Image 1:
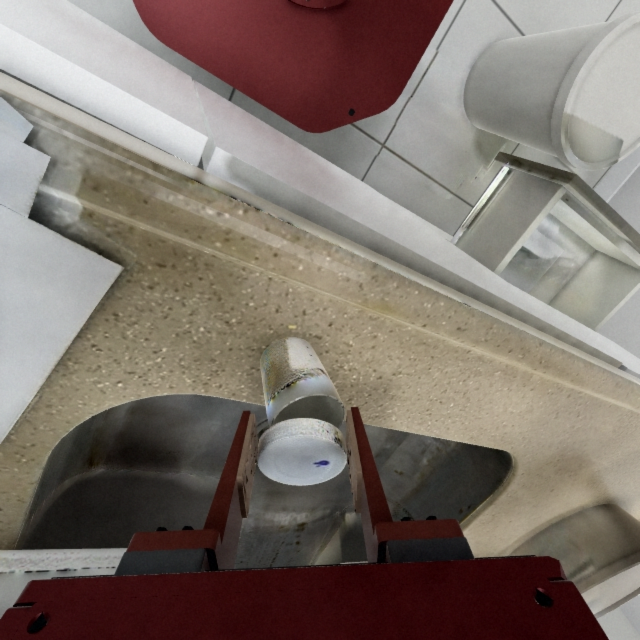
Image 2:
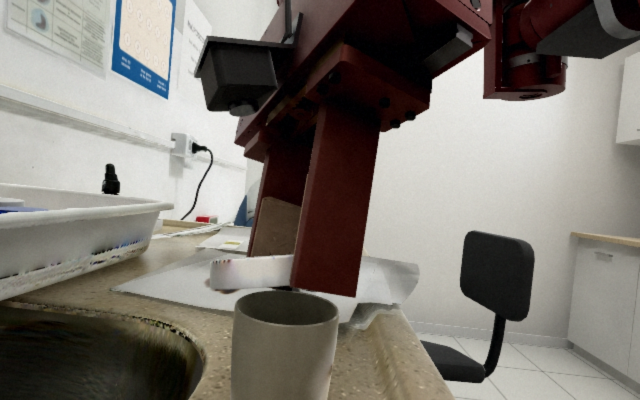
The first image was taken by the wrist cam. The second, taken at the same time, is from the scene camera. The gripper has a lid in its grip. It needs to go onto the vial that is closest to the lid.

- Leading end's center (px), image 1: (302, 444)
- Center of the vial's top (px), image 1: (308, 422)
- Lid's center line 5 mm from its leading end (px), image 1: (302, 453)
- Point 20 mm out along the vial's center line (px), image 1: (320, 456)
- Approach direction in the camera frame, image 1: [-0.28, -0.55, 0.79]
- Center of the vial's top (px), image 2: (288, 305)
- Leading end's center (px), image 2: (269, 283)
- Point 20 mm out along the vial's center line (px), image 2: (293, 252)
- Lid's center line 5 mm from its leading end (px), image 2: (268, 269)
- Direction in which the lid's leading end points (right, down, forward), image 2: [0.06, 0.98, -0.17]
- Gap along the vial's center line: 7 mm
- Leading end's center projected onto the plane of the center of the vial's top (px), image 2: (267, 301)
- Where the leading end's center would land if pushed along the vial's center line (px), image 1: (298, 433)
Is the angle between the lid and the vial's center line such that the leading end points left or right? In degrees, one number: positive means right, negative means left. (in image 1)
14
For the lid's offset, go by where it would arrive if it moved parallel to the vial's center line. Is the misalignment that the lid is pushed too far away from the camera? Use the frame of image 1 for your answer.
Yes
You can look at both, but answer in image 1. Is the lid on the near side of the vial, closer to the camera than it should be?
No
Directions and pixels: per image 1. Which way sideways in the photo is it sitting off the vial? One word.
left
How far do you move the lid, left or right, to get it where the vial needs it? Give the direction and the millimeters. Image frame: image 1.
6 mm right
